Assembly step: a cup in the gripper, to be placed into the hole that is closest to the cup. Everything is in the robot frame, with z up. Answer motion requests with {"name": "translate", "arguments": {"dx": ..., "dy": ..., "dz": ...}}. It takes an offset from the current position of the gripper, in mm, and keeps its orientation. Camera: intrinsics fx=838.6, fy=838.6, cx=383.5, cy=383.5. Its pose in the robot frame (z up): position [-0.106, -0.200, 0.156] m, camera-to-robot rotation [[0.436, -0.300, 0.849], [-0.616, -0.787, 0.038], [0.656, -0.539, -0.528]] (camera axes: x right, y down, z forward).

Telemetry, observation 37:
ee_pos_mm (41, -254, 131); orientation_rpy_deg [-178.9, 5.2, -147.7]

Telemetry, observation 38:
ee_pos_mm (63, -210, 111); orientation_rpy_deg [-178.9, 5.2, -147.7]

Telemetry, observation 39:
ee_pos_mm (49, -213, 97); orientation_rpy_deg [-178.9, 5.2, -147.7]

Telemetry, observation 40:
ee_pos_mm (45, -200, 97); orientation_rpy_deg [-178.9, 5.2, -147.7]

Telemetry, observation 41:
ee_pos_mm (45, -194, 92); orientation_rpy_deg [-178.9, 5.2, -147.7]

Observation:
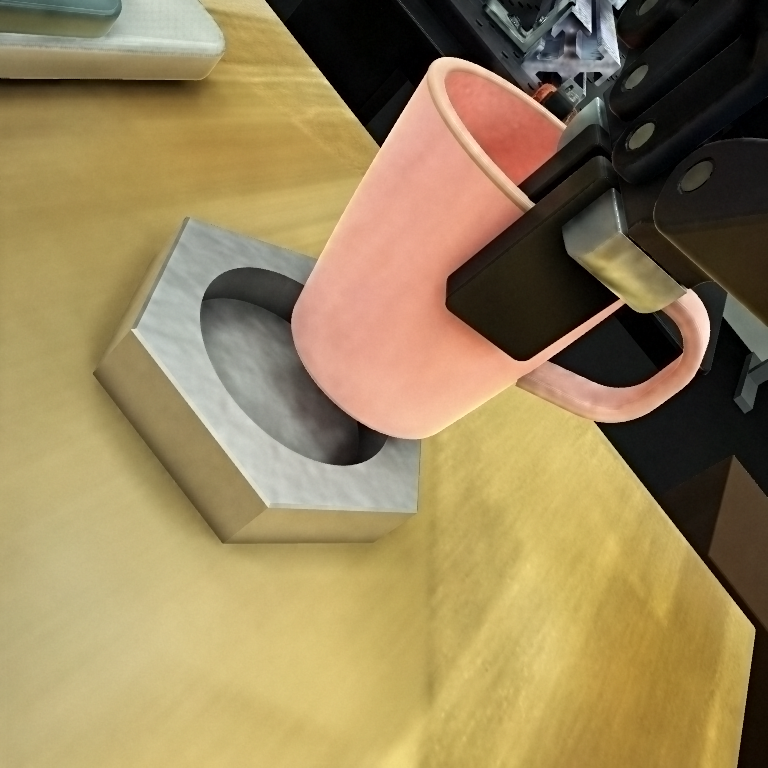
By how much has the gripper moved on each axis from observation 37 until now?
(4, 60, -39)

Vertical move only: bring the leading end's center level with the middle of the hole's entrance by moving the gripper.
{"name": "translate", "arguments": {"dx": 0, "dy": 0, "dz": -4}}

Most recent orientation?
[-178.9, 5.2, -147.7]
